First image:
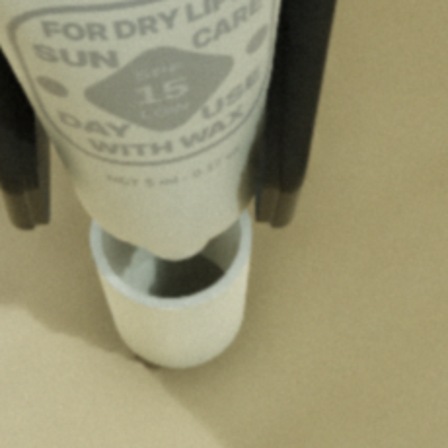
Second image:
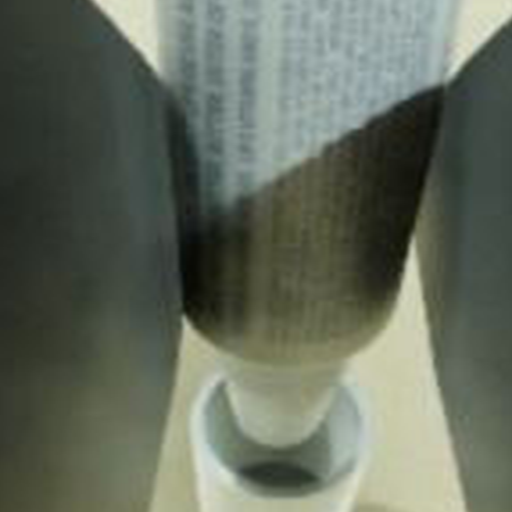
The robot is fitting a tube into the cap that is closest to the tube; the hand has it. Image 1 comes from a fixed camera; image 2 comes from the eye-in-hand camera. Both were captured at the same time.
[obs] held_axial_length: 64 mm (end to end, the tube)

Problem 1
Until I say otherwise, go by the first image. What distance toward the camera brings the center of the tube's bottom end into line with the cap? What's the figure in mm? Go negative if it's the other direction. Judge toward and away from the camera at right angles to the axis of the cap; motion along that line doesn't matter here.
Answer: +0.2
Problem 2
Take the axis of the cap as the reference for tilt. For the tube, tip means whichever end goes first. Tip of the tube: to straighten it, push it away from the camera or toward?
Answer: Toward
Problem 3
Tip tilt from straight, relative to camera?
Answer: 4.2° away from the camera.
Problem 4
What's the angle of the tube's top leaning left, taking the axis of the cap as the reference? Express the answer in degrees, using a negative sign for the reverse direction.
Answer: +0.7
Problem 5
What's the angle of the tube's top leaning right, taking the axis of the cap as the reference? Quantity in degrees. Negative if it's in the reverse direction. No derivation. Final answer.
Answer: -0.7
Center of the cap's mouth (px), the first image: x=171, y=233
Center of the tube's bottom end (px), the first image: x=175, y=227
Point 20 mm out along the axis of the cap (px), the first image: x=157, y=130
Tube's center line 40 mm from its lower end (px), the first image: x=143, y=18
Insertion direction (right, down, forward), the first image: [-0.01, 0.35, 0.94]
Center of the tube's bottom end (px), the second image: x=277, y=417
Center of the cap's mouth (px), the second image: x=282, y=420
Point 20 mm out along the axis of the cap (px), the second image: x=297, y=266
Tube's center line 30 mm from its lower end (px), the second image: x=302, y=130
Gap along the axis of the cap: 0.9 mm
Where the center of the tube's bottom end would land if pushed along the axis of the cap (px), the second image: x=276, y=422
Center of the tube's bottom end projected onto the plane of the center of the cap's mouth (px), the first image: x=175, y=231
